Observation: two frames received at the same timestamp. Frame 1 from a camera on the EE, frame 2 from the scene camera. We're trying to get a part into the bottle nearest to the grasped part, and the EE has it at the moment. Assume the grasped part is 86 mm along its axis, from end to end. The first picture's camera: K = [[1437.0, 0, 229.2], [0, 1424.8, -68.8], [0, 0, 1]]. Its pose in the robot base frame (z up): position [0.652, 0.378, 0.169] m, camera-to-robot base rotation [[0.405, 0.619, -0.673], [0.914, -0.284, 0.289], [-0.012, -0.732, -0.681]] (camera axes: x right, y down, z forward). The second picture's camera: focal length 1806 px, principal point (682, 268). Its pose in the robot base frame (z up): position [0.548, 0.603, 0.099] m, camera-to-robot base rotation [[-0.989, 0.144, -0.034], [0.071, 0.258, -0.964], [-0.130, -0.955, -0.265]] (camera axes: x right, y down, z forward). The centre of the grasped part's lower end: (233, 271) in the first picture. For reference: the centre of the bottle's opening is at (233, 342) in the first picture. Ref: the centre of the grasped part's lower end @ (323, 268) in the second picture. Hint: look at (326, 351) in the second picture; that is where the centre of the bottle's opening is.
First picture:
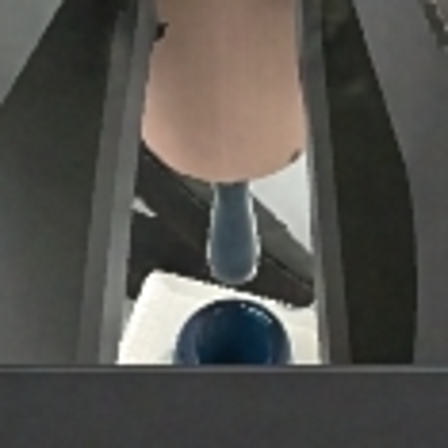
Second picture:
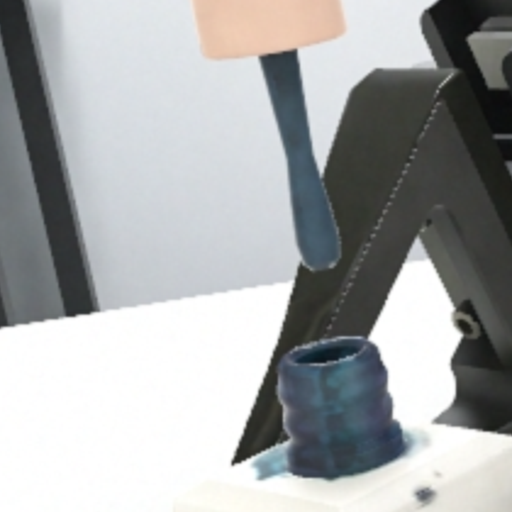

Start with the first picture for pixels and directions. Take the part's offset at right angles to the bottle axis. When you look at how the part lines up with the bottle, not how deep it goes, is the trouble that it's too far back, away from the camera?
Yes

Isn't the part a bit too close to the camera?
No

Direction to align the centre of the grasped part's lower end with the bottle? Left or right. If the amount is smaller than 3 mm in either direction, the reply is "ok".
ok

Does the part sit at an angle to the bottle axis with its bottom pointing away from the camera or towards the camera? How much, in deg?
1.5° away

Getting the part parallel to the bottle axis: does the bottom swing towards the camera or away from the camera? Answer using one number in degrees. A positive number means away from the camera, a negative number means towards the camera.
-1.5

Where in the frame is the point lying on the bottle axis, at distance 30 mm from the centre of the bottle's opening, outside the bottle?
(229, 154)

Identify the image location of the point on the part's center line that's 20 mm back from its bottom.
(230, 144)

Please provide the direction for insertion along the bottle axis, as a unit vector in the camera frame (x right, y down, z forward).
[0.01, 0.73, 0.68]

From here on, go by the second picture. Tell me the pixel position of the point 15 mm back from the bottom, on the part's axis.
(295, 135)

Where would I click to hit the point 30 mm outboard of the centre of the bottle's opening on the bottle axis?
(276, 89)

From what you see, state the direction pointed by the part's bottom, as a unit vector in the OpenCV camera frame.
[0.15, 0.96, 0.25]

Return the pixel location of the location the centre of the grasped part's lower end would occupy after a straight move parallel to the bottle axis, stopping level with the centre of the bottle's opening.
(339, 352)

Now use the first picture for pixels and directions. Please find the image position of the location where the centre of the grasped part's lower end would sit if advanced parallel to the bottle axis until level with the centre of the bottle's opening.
(234, 327)
